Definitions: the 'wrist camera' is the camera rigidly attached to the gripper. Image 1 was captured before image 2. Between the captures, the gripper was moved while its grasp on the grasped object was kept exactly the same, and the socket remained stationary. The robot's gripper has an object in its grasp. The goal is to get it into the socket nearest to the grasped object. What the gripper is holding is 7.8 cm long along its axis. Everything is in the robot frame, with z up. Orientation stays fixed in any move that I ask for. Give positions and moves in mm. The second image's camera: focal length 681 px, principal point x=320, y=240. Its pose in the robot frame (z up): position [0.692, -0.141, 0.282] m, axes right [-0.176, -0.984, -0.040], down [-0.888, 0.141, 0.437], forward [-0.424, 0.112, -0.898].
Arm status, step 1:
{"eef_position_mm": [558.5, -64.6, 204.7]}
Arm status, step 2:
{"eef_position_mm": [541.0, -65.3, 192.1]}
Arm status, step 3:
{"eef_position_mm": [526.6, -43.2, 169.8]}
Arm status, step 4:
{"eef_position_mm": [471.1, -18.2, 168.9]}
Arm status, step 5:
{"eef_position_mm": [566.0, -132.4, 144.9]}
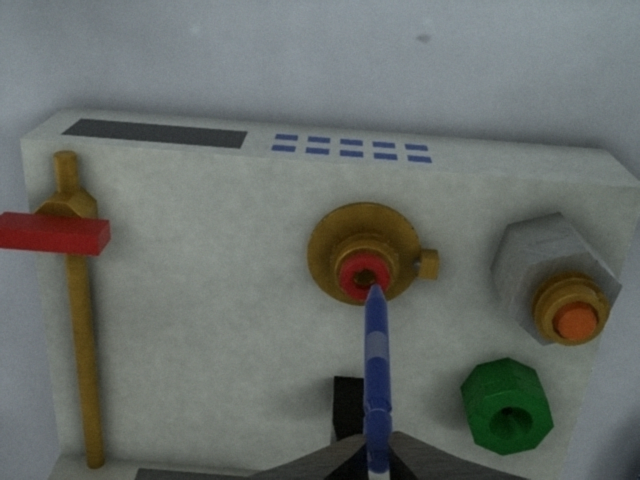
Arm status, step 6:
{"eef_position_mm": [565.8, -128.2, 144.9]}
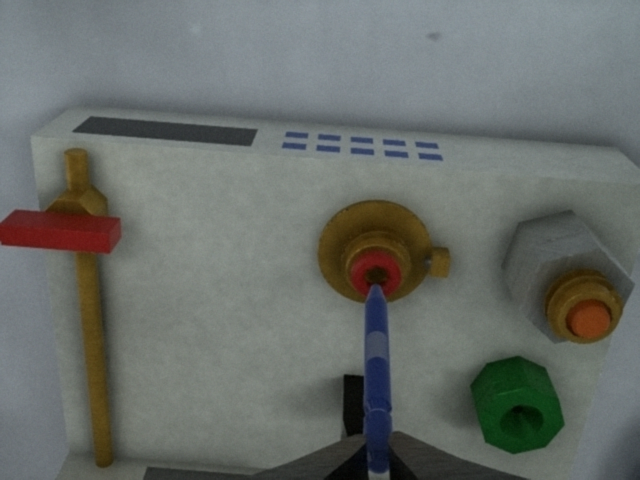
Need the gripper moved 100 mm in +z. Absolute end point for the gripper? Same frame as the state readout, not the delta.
[565.8, -128.2, 244.9]
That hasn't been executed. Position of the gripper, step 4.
[471.1, -18.2, 168.9]
